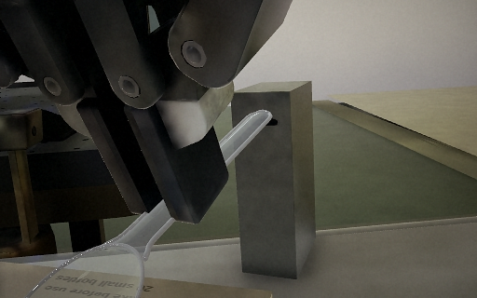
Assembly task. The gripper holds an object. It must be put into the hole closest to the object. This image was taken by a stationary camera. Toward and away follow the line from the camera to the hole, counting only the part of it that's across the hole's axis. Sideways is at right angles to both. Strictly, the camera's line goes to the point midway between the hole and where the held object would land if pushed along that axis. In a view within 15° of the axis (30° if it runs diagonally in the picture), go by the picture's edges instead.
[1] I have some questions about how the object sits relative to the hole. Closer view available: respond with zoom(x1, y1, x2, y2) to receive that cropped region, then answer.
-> zoom(210, 70, 330, 190)
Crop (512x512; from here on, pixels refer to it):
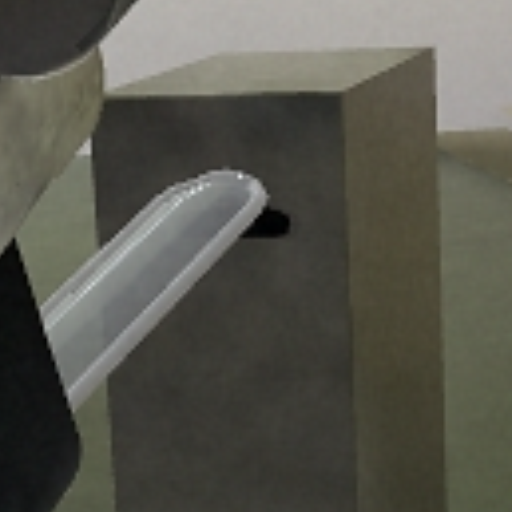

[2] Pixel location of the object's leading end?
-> [230, 177]

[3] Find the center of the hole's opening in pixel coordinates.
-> [232, 221]

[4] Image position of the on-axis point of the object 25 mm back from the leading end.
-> [97, 313]

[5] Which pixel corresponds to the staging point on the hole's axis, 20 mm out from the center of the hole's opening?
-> [164, 263]

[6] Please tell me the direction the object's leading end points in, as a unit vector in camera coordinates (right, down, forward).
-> [0.47, -0.49, 0.73]

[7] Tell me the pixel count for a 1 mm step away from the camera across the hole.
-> 10.0

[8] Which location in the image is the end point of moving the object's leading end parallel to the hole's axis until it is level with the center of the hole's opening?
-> [257, 163]

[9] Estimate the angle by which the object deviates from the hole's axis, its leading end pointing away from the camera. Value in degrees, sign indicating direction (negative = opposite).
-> -17.0

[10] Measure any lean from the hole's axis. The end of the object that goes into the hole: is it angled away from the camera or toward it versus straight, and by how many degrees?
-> Toward the camera, 17.0°

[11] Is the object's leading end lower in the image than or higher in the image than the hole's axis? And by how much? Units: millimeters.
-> higher, 3.6 mm

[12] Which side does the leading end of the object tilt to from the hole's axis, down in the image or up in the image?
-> up

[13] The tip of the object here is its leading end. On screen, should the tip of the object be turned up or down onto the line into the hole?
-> down

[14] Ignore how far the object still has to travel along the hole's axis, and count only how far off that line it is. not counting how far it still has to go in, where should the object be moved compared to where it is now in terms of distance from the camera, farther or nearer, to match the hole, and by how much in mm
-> farther, 5.0 mm

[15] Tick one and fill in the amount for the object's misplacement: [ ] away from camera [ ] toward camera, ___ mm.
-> Toward camera, 5.0 mm
